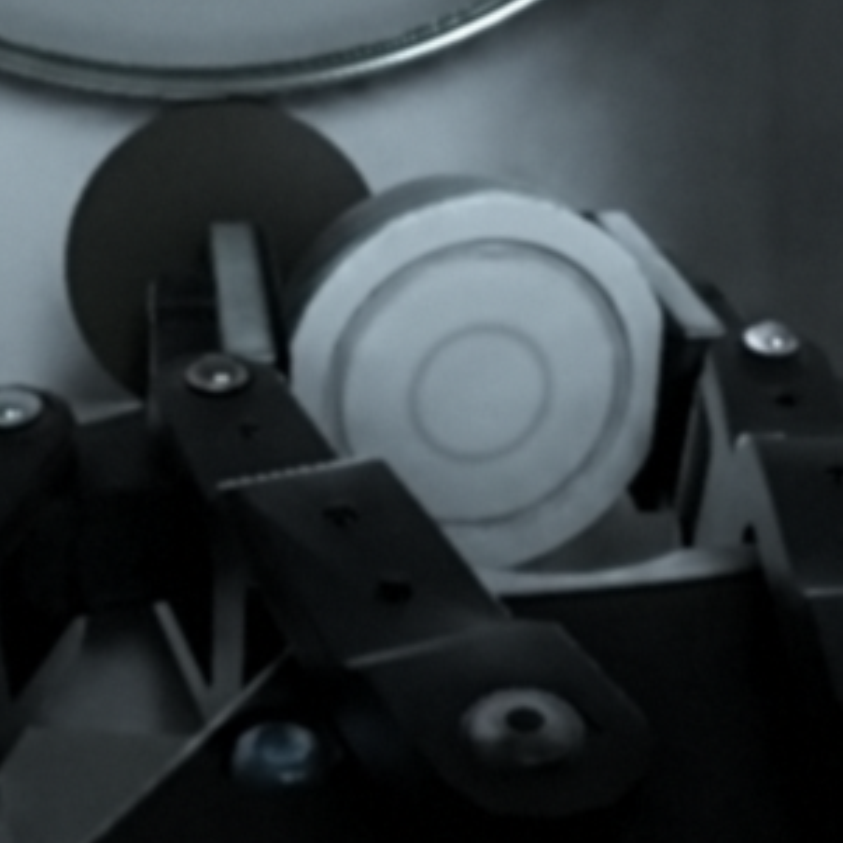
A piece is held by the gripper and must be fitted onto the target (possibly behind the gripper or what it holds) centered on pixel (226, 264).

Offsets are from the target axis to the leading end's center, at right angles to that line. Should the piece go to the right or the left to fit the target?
It should go to the left.
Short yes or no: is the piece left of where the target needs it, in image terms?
No
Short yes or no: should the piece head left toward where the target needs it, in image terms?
Yes
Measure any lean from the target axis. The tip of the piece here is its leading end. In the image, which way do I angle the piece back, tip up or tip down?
Tip down
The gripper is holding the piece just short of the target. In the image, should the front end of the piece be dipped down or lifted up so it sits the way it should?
down
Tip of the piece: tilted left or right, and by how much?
Left by 7°
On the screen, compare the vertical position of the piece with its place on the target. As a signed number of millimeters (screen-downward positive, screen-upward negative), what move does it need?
-9 mm
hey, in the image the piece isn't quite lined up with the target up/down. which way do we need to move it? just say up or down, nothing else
up
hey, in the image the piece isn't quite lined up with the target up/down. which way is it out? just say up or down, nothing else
down
